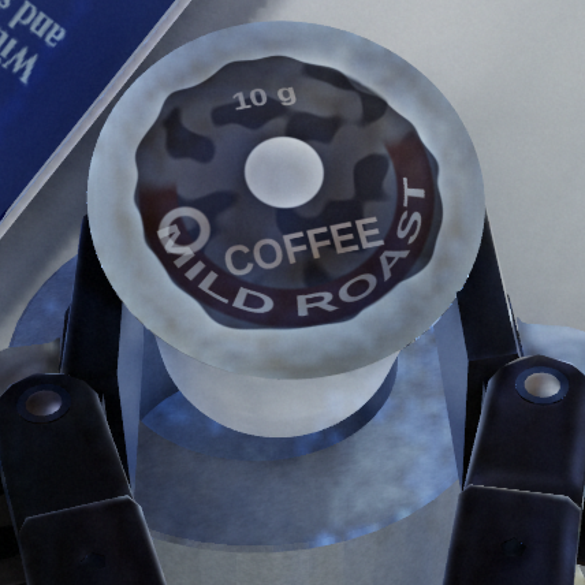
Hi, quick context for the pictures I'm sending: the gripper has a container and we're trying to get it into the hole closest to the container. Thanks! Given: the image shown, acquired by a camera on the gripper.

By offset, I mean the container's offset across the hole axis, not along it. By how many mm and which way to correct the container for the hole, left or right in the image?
3.5 mm left
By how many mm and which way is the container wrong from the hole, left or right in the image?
3.5 mm right
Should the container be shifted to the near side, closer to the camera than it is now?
No
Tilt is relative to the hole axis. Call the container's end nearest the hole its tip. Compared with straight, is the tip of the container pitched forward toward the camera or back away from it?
The tip is pitched back away from the camera.
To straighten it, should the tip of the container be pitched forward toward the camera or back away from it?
The tip should be pitched forward toward the camera.
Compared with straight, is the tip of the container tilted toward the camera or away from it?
The tip is tilted 25° away from the camera.
